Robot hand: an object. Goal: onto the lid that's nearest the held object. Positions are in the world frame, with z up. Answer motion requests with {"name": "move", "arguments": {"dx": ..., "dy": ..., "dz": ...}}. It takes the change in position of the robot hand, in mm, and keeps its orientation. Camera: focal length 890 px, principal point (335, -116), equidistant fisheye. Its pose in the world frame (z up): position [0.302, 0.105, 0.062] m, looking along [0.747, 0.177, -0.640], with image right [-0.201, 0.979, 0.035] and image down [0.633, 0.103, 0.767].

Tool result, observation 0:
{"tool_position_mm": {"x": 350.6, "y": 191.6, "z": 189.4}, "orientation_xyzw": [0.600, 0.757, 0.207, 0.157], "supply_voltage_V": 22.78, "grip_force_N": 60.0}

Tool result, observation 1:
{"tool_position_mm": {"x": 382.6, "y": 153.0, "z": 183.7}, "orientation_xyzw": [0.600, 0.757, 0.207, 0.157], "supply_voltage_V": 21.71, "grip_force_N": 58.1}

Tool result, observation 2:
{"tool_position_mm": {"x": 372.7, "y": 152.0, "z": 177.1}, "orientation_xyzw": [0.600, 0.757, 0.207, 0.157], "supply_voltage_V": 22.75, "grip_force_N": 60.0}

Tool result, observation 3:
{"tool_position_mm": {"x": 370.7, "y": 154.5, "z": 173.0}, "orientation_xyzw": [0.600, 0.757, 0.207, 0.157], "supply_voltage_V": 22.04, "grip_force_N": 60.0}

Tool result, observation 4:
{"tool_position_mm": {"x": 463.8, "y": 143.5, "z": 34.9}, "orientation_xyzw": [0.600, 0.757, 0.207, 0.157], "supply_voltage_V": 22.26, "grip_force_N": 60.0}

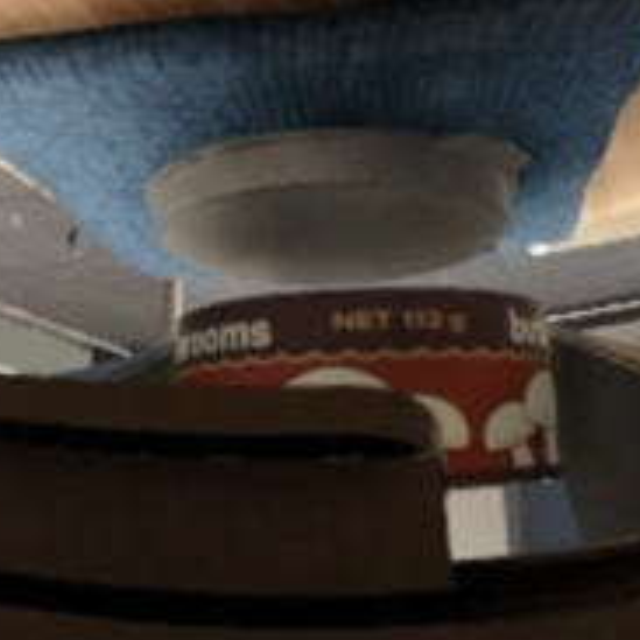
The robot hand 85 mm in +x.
{"name": "move", "arguments": {"dx": 85.0, "dy": 0.0, "dz": 0.0}}
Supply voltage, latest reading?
22.26 V
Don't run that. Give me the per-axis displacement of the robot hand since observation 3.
{"x": 93.1, "y": -11.0, "z": -138.1}
